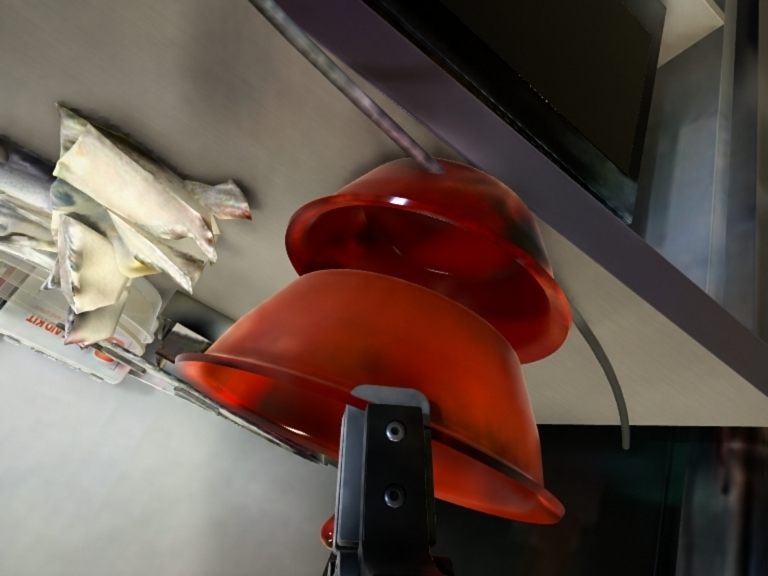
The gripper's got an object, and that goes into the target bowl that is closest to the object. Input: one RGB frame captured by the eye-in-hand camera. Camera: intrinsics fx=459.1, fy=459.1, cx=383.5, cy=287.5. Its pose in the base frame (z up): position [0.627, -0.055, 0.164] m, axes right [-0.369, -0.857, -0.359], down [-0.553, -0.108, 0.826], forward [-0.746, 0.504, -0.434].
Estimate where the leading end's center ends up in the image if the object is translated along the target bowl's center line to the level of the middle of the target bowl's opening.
(424, 274)
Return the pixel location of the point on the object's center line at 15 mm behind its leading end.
(391, 361)
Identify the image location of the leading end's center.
(402, 331)
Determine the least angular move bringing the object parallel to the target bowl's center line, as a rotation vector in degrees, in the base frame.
[-1, 0, 0]
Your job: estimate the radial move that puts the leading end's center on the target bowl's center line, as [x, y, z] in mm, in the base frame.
[-24.8, 13.1, 0.0]
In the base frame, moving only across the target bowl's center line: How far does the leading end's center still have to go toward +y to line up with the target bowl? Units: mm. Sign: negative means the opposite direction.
13.1
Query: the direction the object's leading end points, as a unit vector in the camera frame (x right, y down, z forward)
[0.34, -0.83, 0.44]
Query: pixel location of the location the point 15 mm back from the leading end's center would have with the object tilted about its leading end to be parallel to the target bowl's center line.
(390, 360)
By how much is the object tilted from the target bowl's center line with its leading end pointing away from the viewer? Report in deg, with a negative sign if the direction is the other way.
0
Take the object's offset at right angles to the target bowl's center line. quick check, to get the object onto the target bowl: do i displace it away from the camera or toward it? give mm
away from the camera, 28.1 mm
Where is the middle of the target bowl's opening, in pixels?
(416, 298)
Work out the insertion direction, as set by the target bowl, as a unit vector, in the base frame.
[0.00, 0.00, -1.00]
